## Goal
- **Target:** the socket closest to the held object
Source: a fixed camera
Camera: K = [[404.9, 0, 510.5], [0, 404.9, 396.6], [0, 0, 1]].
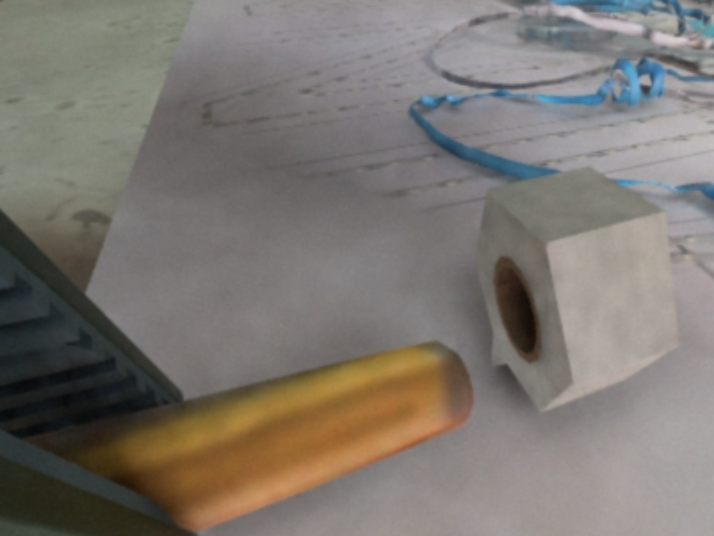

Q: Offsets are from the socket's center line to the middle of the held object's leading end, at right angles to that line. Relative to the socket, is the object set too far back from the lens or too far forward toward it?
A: Too far forward toward the lens, 4 mm.

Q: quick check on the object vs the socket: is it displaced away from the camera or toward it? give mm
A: toward the camera, 4 mm

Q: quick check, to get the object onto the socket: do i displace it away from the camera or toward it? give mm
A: away from the camera, 4 mm

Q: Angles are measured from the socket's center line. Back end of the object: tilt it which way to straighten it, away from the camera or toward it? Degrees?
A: Away from the camera, 5.8°

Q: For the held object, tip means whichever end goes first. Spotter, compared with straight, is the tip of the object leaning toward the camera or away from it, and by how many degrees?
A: Away from the camera, 5.8°

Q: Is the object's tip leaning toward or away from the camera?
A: It's leaning away from the camera.

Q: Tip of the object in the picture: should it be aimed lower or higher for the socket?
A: higher

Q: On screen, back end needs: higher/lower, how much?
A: Lower, 3.6°

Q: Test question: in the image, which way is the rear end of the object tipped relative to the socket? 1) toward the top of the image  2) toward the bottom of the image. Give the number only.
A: 1

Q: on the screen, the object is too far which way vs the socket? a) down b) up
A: a
